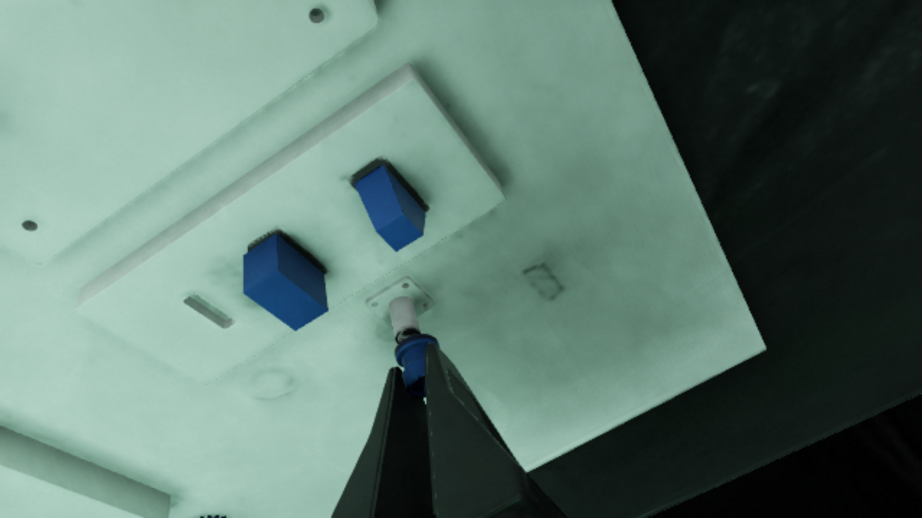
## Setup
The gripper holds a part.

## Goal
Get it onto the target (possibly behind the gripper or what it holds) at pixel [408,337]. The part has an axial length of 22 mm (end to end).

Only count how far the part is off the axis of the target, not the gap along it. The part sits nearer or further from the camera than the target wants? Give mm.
Further, 1.6 mm.
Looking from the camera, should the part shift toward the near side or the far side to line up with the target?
Near side
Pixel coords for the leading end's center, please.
(416, 347)
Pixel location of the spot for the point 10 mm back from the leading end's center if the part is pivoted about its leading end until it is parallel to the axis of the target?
(421, 372)
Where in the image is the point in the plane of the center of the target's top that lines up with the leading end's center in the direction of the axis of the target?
(414, 339)
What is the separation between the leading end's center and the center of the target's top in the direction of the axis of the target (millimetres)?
3.2
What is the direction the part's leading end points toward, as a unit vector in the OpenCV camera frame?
[-0.28, -0.70, 0.66]
